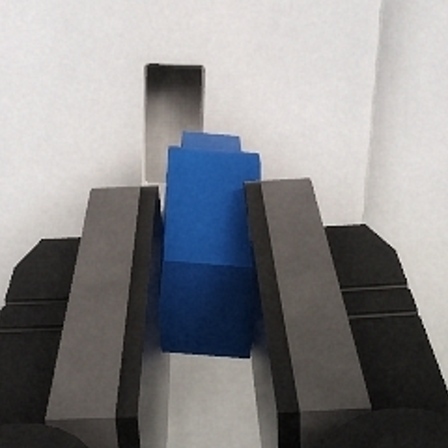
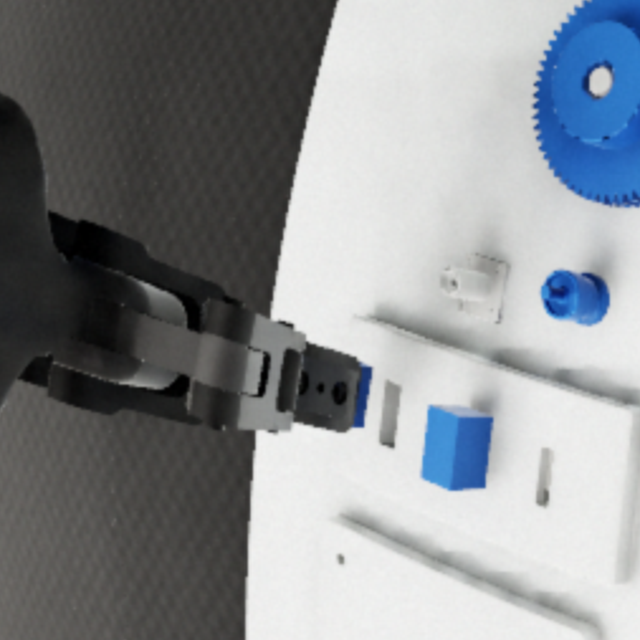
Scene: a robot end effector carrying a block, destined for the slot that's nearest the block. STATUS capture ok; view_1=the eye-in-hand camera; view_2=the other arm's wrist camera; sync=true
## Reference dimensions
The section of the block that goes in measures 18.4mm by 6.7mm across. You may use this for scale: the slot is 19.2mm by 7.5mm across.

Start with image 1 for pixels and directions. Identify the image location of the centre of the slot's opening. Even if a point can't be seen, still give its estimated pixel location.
(173,139)
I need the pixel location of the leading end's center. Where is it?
(204,207)
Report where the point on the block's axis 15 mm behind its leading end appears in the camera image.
(205,261)
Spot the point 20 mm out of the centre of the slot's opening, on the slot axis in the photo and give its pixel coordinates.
(172,199)
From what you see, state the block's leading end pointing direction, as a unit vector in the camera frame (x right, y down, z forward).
[0.02, -0.31, 0.95]
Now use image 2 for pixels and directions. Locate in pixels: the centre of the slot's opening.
(389,414)
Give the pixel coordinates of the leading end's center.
(361,393)
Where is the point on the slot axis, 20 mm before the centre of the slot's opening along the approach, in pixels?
(344,412)
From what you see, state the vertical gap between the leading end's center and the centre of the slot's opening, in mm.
9.9
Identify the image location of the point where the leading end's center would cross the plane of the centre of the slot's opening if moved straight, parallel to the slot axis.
(383,395)
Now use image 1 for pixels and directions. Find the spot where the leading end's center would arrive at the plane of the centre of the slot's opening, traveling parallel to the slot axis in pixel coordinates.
(202,177)
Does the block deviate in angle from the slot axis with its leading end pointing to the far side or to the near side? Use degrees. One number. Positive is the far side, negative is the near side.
0
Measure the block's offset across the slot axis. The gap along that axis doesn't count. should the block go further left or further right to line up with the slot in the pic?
further left
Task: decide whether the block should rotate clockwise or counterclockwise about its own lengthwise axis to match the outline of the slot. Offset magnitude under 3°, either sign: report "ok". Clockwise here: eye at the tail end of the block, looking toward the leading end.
Counterclockwise
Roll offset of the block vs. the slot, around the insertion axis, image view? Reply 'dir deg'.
cw 4
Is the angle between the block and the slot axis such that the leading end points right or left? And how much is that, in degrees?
1° right
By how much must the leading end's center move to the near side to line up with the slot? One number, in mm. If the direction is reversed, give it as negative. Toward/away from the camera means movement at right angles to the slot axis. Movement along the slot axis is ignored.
5.2
